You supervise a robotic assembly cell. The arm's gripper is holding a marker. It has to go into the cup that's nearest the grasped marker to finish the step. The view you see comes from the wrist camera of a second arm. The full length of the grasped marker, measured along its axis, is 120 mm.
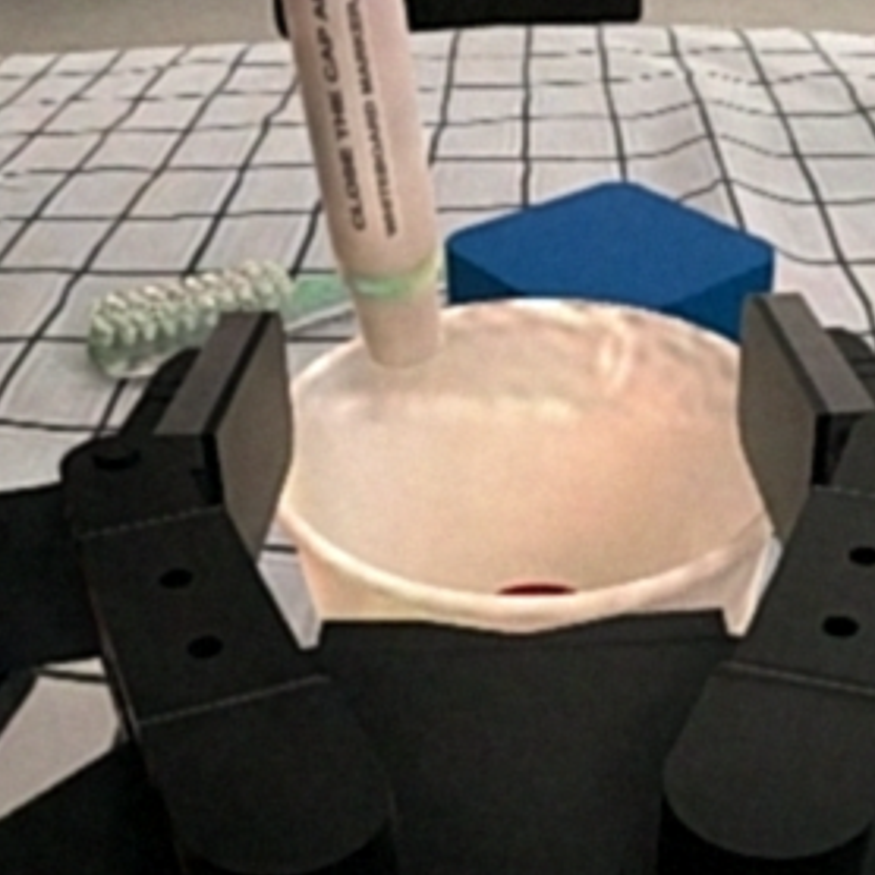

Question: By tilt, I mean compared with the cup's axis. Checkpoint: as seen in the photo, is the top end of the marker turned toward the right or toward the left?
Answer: left
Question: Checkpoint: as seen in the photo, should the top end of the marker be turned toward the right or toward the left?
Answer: right
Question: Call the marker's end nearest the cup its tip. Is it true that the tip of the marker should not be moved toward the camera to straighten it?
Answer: No
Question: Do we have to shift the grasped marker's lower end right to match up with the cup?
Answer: yes
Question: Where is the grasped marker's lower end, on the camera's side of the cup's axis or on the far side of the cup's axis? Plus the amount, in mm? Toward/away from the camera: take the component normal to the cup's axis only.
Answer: 15 mm to the far side
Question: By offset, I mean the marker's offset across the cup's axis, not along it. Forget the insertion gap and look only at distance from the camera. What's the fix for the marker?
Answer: Move it toward the camera.
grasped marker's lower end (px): (404, 347)
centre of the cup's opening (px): (531, 425)
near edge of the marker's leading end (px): (404, 369)
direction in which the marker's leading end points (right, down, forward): [0.13, 0.89, 0.44]
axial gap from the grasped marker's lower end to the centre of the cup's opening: 5 mm
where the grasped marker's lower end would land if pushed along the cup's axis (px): (407, 375)
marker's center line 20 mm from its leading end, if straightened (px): (395, 222)
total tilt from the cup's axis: 6°
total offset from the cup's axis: 23 mm
